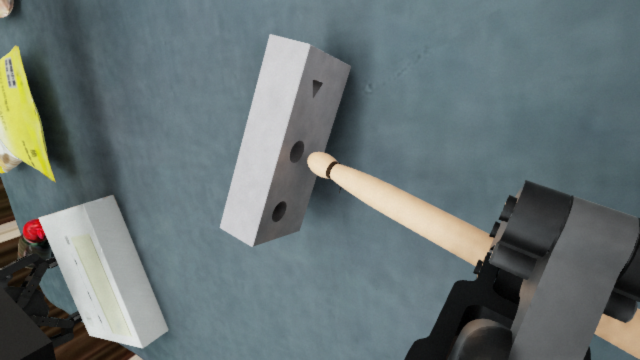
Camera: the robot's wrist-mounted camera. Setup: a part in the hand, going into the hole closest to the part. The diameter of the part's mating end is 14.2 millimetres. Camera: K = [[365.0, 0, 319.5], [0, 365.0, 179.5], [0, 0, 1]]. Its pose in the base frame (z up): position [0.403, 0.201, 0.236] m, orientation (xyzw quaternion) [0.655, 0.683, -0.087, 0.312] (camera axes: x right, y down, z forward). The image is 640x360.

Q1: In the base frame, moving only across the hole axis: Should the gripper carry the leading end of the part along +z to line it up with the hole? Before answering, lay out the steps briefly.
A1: Move toward the bottom of the picture ≈ -0.3 mm, along [0.87, -0.23, 0.44]
Move to the far side ≈ 2.8 mm, along [0.42, -0.11, -0.90]
z: -0.3 × 0.44 + 2.8 × -0.9 = -2.7 mm
Final answer: no

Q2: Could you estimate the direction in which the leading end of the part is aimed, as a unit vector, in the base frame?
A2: [-0.24, -0.95, -0.19]

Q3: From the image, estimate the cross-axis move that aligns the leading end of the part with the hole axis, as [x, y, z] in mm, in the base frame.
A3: [0.9, -0.2, -2.6]

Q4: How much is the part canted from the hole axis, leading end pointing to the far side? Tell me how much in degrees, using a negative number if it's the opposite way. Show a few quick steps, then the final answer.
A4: Leading end at [309, 157]
50 mm back along its center line: [373, 191]
If it were straight, that would be at [381, 187]
The difference has a component of 4.6 px to the near side
At about 0.52 px/mm, that's 4.6 / 0.52 = 8.8 mm
Its tail end leans asin(8.8 / 50) = 10° that way, so its leading end points to the far side
Final answer: +10

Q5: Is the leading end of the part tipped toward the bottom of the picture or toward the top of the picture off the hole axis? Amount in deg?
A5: up, 4 deg

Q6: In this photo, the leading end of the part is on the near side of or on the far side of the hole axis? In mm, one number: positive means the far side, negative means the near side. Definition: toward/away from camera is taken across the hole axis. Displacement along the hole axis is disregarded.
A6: -2.8

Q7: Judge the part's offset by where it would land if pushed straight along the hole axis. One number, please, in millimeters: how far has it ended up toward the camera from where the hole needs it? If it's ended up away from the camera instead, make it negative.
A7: +2.8 mm
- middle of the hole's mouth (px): [297, 151]
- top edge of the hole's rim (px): [301, 140]
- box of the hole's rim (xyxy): [289, 140, 304, 163]
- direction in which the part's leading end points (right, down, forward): [-0.71, -0.41, 0.58]
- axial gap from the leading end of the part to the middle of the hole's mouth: 11.7 mm
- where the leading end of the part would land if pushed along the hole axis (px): [294, 151]
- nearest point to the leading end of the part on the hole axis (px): [312, 158]
